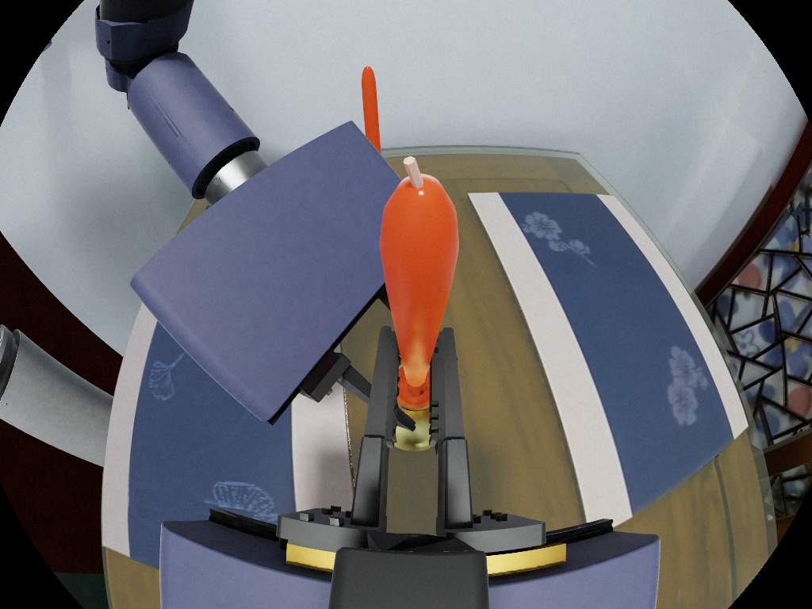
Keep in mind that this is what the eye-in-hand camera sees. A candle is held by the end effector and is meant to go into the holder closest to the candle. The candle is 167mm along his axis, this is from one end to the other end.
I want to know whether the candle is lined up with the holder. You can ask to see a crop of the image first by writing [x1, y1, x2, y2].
[350, 320, 470, 440]
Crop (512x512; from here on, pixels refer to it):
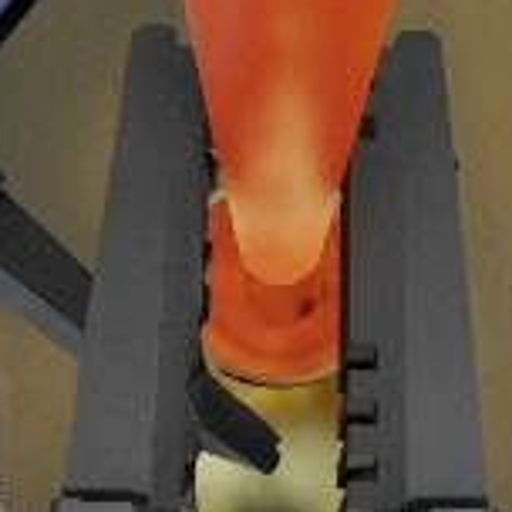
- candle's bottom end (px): (280, 245)
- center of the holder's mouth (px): (281, 276)
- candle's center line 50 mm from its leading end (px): (282, 194)
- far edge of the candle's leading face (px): (282, 205)
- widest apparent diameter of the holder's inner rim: 202 px
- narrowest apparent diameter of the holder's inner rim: 187 px
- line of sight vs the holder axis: 21 degrees
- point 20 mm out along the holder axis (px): (283, 225)
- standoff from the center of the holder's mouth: 14 mm
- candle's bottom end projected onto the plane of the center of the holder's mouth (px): (279, 278)
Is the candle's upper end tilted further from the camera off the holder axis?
no
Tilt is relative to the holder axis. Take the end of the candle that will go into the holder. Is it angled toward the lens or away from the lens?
Away from the lens
